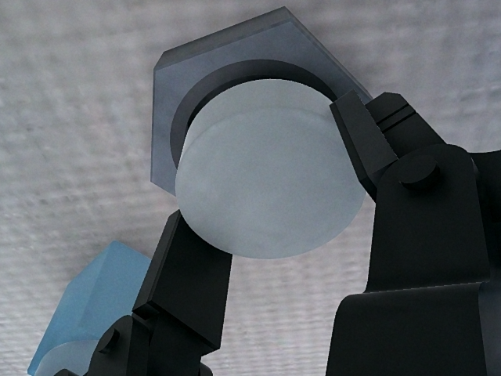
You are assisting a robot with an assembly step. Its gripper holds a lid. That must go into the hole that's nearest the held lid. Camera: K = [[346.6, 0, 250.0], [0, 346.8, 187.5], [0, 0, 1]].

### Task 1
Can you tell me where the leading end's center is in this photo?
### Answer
(267, 159)
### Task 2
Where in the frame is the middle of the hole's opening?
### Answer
(259, 149)
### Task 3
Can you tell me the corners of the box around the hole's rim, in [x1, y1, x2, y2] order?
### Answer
[183, 75, 334, 205]
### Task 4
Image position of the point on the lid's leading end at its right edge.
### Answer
(351, 151)
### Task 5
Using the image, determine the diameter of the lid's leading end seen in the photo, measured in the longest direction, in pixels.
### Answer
168 px
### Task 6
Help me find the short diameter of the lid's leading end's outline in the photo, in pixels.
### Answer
141 px
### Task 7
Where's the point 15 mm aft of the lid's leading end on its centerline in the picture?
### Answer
(270, 190)
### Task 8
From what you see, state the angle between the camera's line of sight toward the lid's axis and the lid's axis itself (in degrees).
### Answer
34°
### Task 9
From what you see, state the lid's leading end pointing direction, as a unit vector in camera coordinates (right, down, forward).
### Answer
[-0.02, -0.62, 0.79]
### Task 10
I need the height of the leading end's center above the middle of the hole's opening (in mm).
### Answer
18.1 mm
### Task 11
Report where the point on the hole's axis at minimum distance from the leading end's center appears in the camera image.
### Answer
(261, 178)
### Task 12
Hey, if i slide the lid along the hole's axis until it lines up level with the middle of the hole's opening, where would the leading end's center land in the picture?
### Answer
(264, 131)
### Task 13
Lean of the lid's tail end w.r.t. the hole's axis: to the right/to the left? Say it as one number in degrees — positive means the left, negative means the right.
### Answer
0
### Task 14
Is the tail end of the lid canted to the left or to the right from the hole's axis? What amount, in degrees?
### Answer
0°
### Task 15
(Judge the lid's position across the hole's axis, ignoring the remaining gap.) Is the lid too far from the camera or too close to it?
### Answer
Too close to the camera, by 7.0 mm.
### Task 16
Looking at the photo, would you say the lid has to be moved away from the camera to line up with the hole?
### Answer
Yes
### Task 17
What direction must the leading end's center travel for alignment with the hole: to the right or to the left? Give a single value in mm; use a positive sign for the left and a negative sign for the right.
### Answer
+2.4
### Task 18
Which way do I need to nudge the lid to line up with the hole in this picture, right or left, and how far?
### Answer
Left, 2.4 mm
